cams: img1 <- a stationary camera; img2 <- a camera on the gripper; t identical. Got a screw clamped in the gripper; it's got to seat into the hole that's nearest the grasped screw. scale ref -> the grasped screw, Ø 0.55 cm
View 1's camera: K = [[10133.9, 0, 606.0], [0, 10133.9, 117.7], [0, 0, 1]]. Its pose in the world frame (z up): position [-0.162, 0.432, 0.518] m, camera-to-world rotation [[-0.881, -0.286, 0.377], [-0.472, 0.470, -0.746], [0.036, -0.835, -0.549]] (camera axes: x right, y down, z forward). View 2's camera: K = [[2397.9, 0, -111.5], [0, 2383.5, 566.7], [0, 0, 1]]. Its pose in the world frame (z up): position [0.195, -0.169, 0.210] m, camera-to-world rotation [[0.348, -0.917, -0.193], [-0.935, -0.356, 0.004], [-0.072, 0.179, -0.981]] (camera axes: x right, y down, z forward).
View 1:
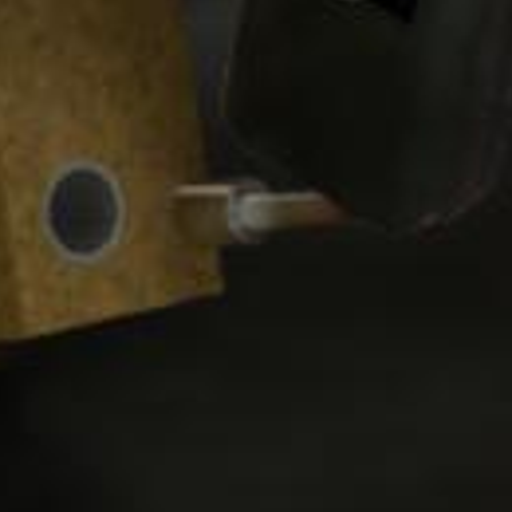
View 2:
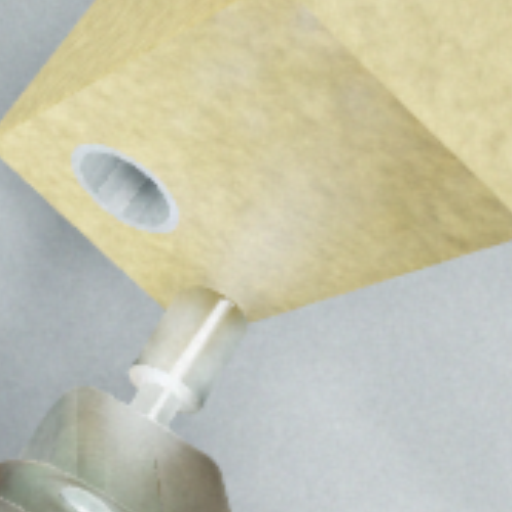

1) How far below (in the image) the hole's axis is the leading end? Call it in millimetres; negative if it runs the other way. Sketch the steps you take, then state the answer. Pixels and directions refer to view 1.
Leading end at (193, 213), hole at (83, 211)
Gap along the axis ≈ 0.8 mm
Pushed straight in, it lands at (187, 213)
Its miss has a component of 3.8 px down in the image
Scale that way ≈ 11.95 px/mm
Offset = 3.8 / 11.95 = 0.3 mm
Answer: 0.3

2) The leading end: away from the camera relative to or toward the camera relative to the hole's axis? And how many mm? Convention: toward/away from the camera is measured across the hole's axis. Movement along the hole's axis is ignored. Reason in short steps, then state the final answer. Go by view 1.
View 1: leading end at (193, 213), hole at (83, 211)
View 2: leading end at (215, 308), hole at (124, 189)
Let g be the gap along the axis, d the offset away from view 1's camera, and s the offset downward in view 1
s ≈ 0.3 mm
In view 1 it looks 9.2 mm out along the axis: 0.61 g + 0.8 d = 9.2
In view 2 it looks 2.8 mm out along the axis: 0.89 g + 0.18 d + 0.41 s = 2.8
Solving: g = 0.8 mm, d = 10.9 mm
Answer: 10.9 mm away

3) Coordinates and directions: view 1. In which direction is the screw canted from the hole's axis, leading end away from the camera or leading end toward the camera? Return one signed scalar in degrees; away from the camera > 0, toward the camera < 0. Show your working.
If it were straight, the screw would be seen about 38° from end-on
It's seen about 42° from end-on
Its tail end leans 42 - 38 = 4° away from the camera, so its leading end points toward the camera
Answer: -4
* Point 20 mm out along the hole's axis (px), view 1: (231, 209)
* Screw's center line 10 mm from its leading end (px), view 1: (273, 210)
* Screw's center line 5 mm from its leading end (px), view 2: (179, 365)
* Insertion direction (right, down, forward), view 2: [0.57, -0.77, 0.28]
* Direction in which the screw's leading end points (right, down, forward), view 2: [0.52, -0.81, 0.27]
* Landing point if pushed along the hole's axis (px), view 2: (221, 299)

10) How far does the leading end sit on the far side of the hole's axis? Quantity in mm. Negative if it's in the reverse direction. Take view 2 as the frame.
5.0
